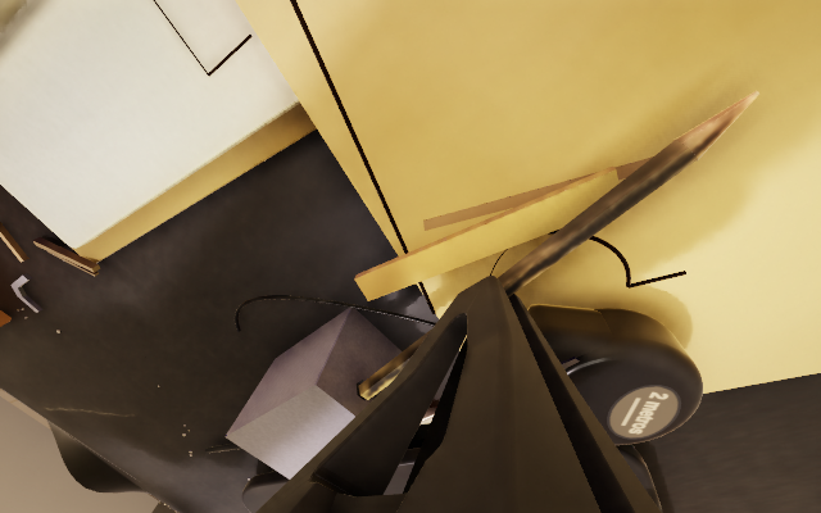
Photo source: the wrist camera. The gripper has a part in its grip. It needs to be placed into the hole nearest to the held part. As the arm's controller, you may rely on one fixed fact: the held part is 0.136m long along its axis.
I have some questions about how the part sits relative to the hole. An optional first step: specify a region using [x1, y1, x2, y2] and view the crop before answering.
[290, 320, 420, 450]
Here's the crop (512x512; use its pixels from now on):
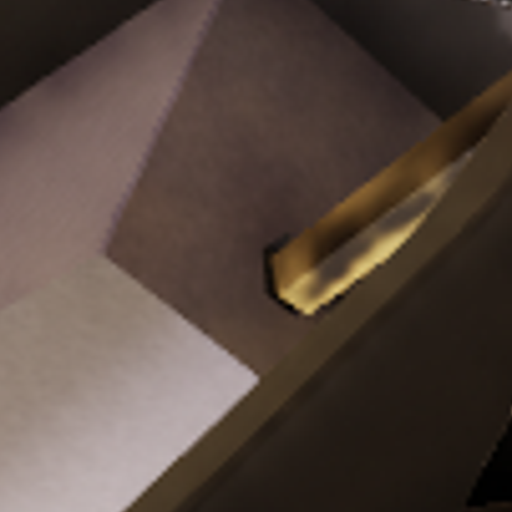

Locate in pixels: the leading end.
(300, 277)

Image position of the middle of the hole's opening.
(291, 274)

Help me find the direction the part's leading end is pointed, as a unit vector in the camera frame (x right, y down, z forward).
[-0.65, 0.62, 0.44]

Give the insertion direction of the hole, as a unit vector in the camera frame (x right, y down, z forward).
[-0.74, 0.52, 0.43]

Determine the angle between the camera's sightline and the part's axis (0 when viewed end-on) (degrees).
45

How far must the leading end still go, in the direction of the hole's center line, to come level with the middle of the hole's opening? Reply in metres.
0.0016 m

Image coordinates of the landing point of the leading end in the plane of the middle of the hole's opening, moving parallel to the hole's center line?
(288, 283)

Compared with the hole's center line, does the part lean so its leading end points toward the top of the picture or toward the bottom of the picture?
Down

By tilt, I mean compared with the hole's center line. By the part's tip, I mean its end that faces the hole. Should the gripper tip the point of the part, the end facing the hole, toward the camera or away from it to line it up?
Toward the camera
